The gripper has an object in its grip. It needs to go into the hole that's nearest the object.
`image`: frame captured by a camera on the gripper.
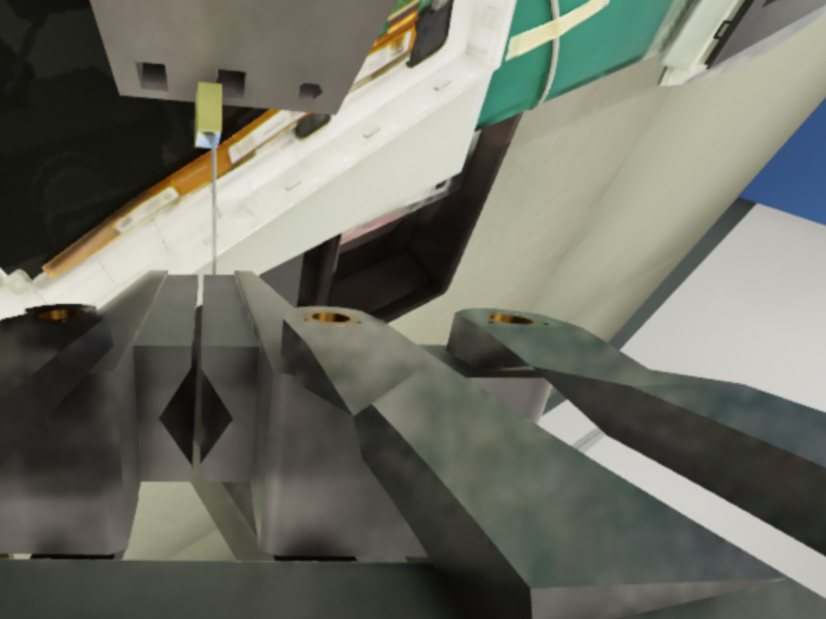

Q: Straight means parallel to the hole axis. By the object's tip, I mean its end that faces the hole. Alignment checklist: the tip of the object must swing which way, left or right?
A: right

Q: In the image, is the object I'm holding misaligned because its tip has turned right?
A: No

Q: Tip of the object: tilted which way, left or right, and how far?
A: 4.4° to the left

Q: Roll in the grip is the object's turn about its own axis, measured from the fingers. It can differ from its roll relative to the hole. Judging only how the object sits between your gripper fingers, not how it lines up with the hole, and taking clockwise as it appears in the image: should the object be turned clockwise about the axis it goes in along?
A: No

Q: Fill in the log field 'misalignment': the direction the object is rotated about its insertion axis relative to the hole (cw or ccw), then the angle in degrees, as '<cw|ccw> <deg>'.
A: cw 6.1

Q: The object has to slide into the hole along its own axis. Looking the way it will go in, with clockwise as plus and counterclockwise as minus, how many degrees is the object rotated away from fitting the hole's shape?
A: +6.1°

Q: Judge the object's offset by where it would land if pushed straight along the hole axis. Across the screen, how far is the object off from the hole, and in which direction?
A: 5.2 mm to the left
